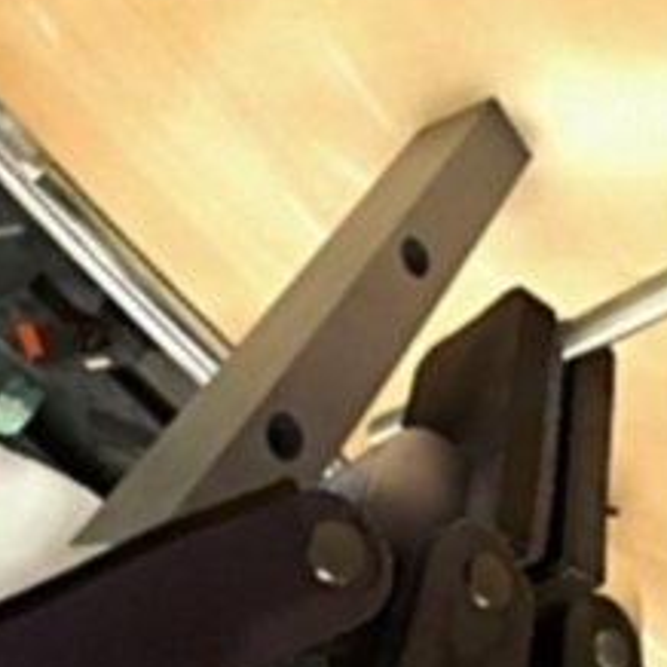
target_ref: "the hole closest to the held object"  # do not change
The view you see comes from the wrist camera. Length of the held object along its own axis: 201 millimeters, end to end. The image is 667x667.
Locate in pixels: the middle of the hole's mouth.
[284, 436]

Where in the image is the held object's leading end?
[377, 433]

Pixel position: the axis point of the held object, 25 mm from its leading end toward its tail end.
[489, 376]

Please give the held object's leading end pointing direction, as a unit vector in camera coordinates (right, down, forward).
[-0.54, 0.46, 0.70]

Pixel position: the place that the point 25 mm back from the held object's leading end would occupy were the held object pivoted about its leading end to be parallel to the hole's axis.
[512, 406]

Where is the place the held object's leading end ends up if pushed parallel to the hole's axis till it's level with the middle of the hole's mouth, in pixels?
[279, 450]

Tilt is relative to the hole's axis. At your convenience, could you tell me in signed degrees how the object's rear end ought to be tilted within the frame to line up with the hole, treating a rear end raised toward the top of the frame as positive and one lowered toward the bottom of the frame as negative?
-11°

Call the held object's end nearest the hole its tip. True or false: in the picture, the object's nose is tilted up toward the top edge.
False

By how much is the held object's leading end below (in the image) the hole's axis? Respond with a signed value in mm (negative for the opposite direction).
2.1

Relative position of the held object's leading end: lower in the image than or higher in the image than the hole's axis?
Lower

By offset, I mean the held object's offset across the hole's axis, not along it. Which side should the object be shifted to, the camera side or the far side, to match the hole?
The far side, 1.7 mm.

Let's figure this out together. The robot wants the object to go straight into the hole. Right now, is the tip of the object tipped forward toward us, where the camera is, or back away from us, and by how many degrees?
Back away from us, 7 degrees.

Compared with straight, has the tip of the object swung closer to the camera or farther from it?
farther
